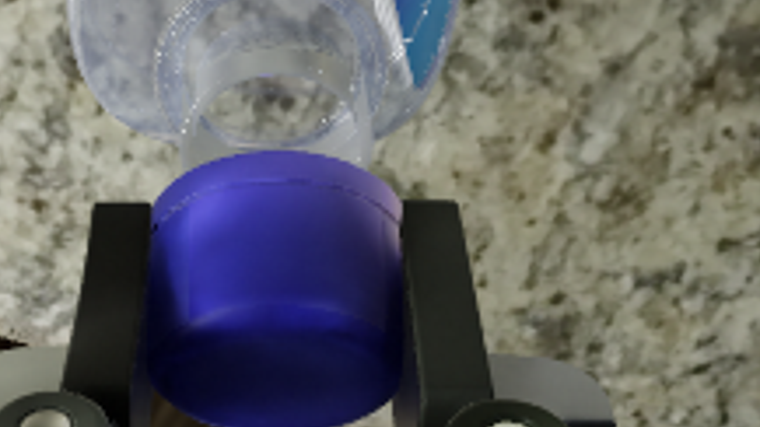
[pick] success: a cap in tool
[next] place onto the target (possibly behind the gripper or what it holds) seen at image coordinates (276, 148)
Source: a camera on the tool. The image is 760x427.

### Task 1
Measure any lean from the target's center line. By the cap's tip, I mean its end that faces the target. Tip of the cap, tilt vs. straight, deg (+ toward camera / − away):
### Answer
20°

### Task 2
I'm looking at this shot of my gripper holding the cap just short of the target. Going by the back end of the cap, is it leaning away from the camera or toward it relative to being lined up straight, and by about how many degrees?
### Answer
Away from the camera, 20°

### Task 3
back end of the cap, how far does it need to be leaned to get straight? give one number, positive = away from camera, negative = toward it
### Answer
-20°
